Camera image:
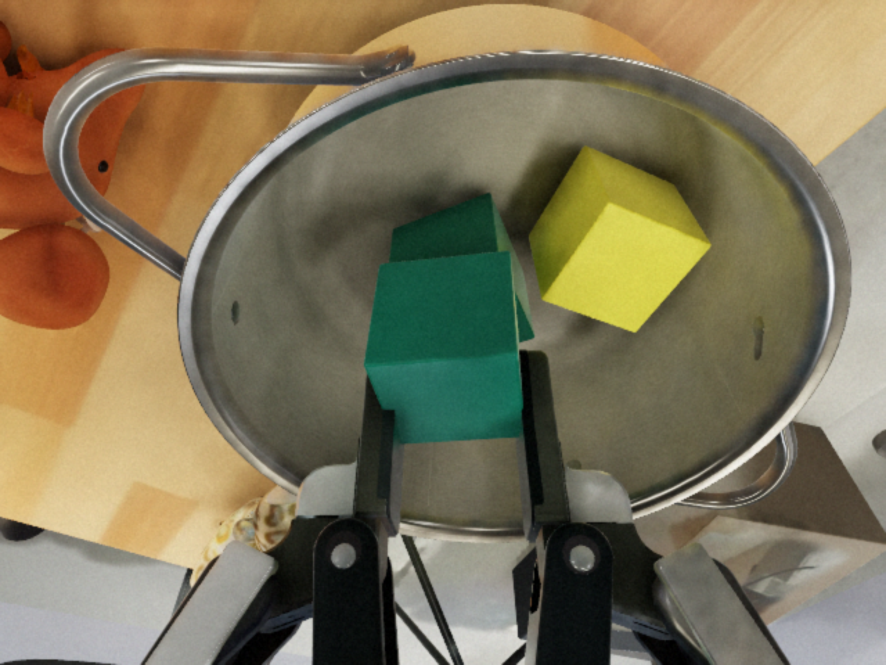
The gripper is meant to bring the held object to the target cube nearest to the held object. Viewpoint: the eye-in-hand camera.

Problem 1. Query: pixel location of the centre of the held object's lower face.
(453,302)

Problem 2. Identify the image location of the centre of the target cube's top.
(462,316)

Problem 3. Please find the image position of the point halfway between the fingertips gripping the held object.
(460,368)

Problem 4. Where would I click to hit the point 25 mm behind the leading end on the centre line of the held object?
(450,387)

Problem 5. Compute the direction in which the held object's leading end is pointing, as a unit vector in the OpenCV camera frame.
[0.03, -0.75, 0.67]

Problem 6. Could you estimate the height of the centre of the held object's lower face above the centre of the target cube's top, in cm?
0.33 cm

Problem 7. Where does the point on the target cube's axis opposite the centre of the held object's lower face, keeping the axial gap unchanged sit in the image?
(462,325)

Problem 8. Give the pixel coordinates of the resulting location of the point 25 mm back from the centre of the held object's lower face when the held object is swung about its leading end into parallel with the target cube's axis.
(454,379)

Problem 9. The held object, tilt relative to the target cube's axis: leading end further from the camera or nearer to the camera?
Nearer

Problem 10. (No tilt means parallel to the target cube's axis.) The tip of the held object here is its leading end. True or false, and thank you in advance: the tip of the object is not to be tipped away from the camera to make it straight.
False

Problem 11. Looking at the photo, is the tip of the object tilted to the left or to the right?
To the right.

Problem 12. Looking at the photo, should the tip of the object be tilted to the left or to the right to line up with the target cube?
To the left.

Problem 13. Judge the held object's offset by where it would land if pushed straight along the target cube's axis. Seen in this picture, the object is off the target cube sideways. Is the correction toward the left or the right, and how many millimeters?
Toward the right, 2.2 mm

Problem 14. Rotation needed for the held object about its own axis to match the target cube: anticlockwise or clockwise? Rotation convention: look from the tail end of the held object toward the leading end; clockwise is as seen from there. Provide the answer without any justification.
Anticlockwise

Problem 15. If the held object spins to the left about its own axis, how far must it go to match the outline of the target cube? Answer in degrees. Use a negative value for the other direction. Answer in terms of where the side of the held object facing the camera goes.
14

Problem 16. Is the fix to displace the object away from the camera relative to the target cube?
Yes

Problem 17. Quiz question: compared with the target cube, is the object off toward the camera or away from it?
Toward it

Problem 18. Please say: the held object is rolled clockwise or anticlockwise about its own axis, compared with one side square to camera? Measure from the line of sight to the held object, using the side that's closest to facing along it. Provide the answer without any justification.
Anticlockwise

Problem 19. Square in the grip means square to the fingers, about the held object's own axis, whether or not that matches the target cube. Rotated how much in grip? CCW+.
+7°

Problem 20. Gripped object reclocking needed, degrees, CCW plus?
-7°

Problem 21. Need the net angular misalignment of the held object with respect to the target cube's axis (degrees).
6 deg
